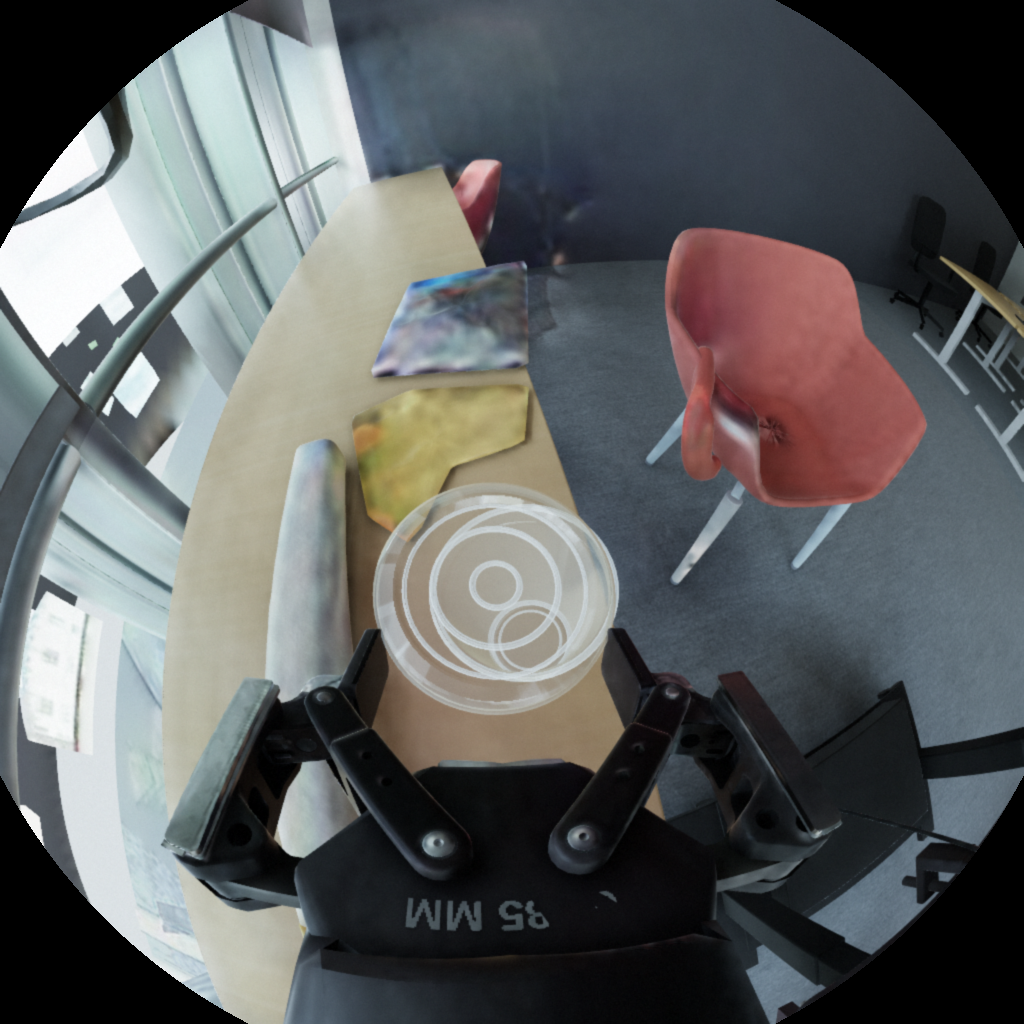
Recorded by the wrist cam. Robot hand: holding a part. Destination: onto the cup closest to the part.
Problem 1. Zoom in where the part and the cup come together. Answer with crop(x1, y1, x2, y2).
crop(300, 430, 720, 850)
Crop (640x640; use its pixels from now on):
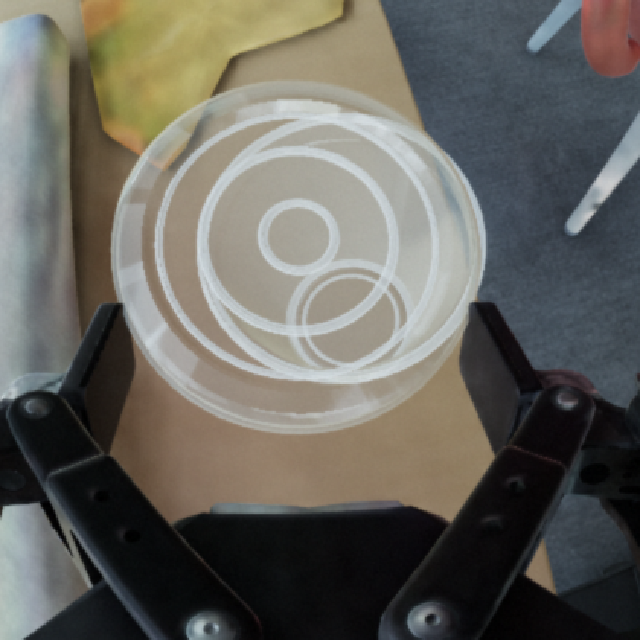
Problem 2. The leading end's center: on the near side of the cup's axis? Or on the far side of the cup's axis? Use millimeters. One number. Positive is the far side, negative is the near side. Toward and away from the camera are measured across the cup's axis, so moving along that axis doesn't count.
-11.8
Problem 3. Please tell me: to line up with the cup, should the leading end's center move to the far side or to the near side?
Far side
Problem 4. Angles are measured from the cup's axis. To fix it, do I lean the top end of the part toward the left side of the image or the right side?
Left side
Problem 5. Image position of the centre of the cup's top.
[338, 236]
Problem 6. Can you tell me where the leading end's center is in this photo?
[297, 246]
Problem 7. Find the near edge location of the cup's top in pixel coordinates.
[375, 378]
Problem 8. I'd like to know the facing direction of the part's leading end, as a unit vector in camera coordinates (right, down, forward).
[-0.09, 0.50, 0.86]
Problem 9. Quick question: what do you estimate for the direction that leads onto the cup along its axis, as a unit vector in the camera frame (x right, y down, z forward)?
[0.08, 0.52, 0.85]
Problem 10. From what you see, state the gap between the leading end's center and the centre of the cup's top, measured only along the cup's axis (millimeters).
30.6 mm
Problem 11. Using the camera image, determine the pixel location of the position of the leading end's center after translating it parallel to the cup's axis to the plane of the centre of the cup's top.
[308, 279]
